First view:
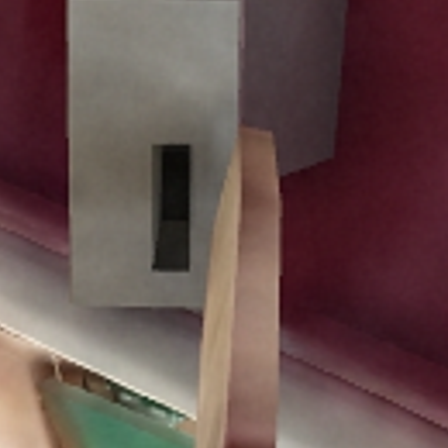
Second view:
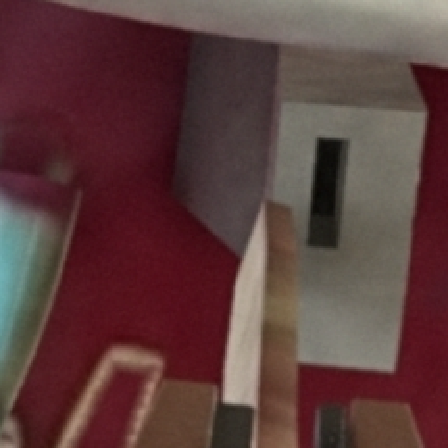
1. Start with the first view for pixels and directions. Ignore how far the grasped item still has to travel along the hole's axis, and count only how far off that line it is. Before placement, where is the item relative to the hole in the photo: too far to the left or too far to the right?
It's too far to the right.
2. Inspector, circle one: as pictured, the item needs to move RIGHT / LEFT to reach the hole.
Left
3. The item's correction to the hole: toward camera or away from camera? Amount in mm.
Away from camera, 6.5 mm.
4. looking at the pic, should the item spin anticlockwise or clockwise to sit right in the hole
anticlockwise
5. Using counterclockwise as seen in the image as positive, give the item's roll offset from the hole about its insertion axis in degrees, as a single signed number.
-13
